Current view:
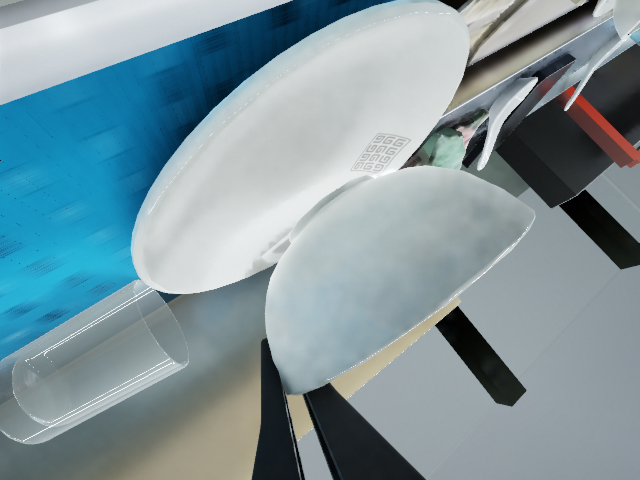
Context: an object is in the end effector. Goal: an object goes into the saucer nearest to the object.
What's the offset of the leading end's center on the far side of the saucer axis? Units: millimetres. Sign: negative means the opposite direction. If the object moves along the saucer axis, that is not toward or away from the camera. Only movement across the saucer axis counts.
-1.4
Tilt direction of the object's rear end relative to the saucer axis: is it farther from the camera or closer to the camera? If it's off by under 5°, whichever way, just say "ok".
ok
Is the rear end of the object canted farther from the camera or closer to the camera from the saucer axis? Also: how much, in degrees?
Farther, 1°
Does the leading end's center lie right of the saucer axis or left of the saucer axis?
Left
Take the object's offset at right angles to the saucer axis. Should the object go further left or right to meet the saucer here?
right
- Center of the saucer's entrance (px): [318, 191]
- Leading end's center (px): [330, 210]
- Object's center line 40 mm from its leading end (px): [387, 283]
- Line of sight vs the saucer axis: 71°
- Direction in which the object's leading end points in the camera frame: [-0.59, -0.79, 0.19]
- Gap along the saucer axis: 10.6 mm
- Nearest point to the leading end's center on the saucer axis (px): [332, 209]
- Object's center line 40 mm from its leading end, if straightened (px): [387, 283]
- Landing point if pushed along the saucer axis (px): [316, 191]
